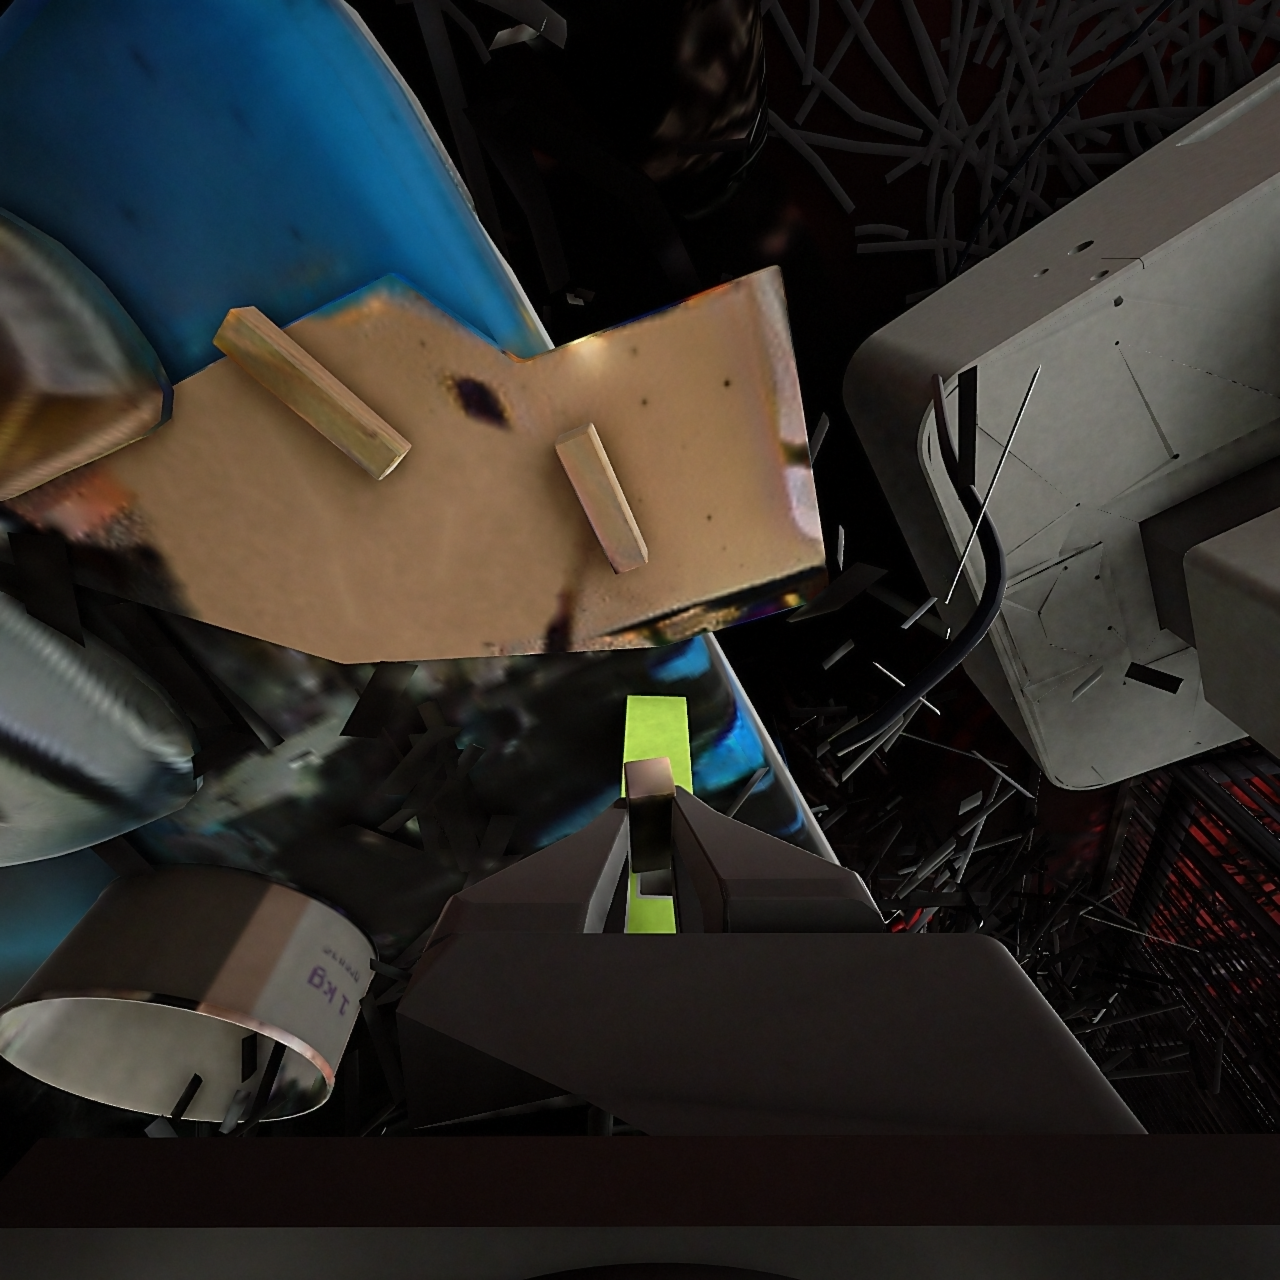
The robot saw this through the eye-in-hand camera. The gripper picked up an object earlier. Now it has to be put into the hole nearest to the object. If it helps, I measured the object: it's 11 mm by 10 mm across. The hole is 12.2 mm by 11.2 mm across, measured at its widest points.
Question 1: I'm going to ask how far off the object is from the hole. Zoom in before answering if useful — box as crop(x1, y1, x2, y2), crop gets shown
crop(540, 720, 730, 910)
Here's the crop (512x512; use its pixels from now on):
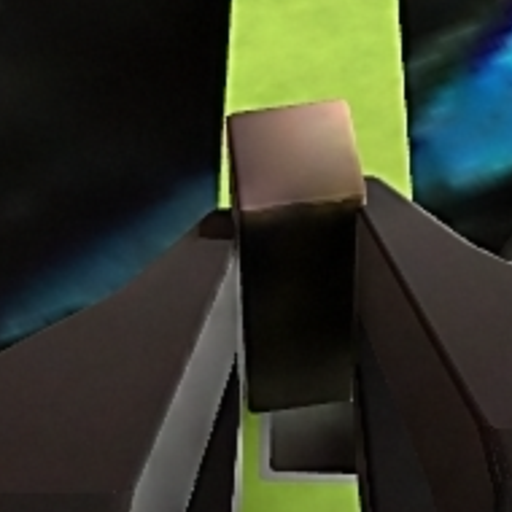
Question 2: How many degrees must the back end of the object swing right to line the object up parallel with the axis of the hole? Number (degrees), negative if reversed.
1
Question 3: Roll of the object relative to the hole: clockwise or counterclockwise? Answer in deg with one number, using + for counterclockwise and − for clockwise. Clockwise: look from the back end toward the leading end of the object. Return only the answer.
9
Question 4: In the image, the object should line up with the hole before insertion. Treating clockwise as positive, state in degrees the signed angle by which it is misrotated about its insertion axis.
-9°
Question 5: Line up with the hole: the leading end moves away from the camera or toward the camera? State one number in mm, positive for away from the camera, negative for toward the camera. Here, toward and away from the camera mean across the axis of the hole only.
-4.3
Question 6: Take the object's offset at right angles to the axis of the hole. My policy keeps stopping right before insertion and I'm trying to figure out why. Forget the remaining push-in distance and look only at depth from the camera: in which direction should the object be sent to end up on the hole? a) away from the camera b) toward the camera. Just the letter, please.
b
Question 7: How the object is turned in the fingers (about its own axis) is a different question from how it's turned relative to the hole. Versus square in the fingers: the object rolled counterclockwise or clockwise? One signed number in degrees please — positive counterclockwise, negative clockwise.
8
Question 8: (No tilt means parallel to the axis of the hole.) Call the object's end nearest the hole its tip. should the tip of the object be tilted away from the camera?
no
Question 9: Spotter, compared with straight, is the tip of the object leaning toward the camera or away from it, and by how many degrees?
Away from the camera, 10°
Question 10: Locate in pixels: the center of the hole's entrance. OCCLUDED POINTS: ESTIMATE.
(329,422)
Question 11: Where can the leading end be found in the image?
(294,362)
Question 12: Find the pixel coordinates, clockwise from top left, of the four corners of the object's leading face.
(236,324), (338,310), (354,401), (248,417)
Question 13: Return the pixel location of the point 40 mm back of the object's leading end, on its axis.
(294,153)
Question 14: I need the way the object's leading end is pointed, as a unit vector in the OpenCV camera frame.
[0.01, 0.72, 0.70]
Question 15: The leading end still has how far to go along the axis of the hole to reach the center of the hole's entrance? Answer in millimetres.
3.5 mm
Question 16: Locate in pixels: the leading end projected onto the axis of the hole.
(331,402)
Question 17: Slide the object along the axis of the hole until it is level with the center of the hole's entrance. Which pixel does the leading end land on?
(293,382)
